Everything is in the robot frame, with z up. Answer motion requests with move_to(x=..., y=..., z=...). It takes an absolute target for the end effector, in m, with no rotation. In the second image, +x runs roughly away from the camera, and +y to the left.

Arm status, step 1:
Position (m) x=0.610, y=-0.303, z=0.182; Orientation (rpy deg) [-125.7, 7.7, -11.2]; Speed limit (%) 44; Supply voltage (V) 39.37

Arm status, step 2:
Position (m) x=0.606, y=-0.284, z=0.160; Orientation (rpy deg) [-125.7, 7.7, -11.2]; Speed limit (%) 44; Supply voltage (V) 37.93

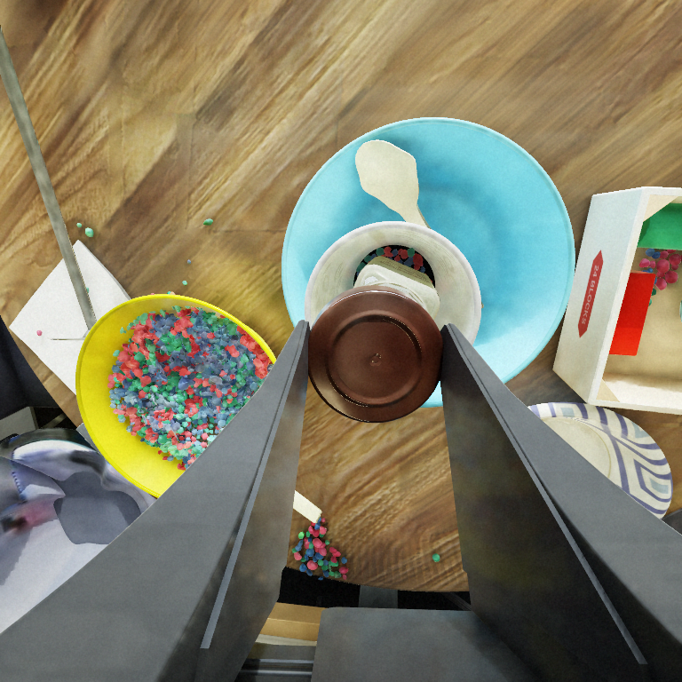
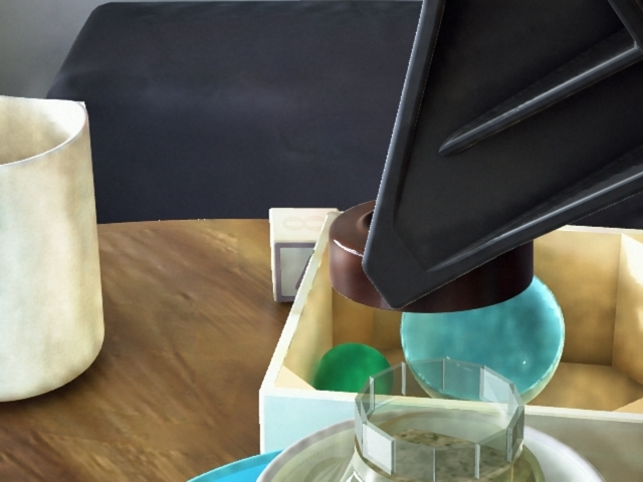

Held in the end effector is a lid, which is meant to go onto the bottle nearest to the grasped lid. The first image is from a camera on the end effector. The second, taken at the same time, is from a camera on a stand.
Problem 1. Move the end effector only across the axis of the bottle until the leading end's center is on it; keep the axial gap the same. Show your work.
Now at x=0.606, y=-0.284, z=0.160
Move by x=0.002, y=-0.003, z=0.000
x: 0.606 + 0.002 = 0.608
y: -0.284 - 0.003 = -0.287
z: 0.160 + 0.000 = 0.160
Answer: move_to(x=0.608, y=-0.287, z=0.160)

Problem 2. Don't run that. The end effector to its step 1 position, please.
move_to(x=0.610, y=-0.303, z=0.182)

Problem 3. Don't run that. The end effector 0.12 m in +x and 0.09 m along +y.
move_to(x=0.726, y=-0.194, z=0.160)
